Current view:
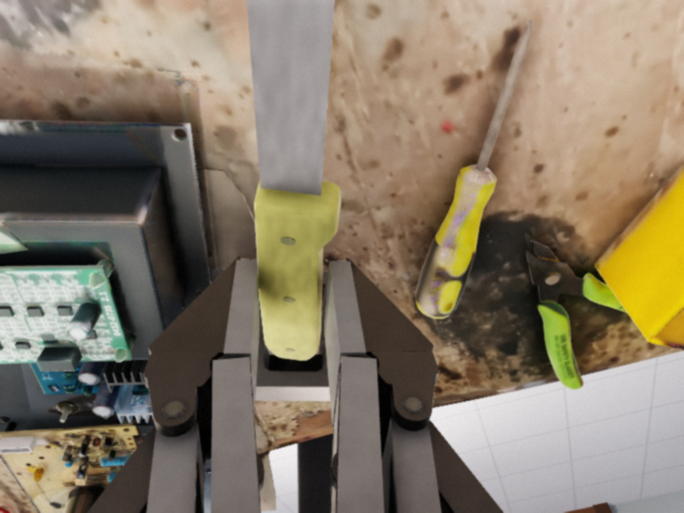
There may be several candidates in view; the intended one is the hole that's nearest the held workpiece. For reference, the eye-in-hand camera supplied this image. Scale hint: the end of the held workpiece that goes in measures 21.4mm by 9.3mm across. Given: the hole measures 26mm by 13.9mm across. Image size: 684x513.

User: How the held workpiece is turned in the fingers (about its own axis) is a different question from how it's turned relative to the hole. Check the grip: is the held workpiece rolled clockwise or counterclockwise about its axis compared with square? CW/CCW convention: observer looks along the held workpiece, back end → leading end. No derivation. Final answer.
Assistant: clockwise
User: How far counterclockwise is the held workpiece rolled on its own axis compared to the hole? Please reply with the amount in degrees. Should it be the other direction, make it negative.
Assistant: -7
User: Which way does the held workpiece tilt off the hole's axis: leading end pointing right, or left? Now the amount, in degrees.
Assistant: left, 1°
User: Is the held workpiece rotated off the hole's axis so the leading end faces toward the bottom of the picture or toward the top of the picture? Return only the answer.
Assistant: down
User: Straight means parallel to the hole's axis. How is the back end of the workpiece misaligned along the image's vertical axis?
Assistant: Tilted up
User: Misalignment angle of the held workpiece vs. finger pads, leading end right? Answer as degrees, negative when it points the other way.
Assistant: 2
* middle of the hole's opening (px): [294, 355]
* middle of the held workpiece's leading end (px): [293, 350]
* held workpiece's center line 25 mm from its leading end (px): [293, 327]
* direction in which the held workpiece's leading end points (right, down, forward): [-0.08, 0.50, 0.86]
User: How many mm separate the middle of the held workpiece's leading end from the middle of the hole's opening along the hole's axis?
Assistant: Unclear when looking along the axis: about 0 to 19 mm. A look from the side would help.
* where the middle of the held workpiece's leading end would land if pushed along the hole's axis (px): [293, 355]
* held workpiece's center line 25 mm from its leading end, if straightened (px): [291, 335]
